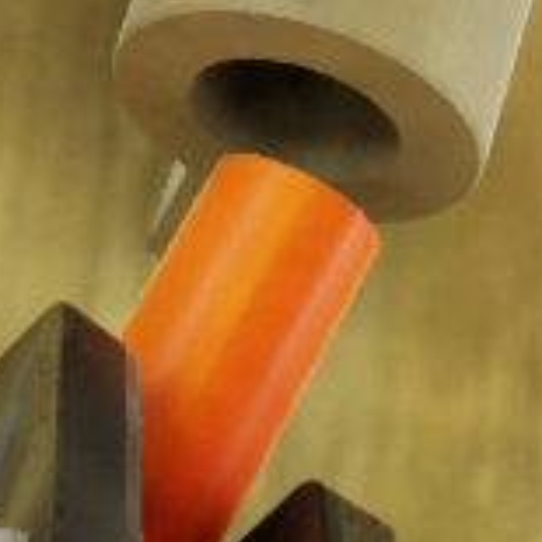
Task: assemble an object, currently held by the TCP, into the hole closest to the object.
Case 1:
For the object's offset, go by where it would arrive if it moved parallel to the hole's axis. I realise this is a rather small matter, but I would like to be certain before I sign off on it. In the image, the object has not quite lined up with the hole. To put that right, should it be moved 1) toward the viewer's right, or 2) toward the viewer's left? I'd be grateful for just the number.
2
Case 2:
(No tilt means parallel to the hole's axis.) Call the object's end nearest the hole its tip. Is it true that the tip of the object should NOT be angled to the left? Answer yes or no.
no
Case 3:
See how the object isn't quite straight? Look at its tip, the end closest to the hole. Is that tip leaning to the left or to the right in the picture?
Right
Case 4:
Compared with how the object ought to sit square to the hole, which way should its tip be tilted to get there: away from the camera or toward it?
Away from the camera
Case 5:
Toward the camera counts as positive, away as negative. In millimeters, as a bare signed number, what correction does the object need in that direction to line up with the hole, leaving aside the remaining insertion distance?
2.7
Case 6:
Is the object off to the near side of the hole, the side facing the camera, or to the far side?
far
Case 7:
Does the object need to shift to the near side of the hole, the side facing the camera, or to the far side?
near
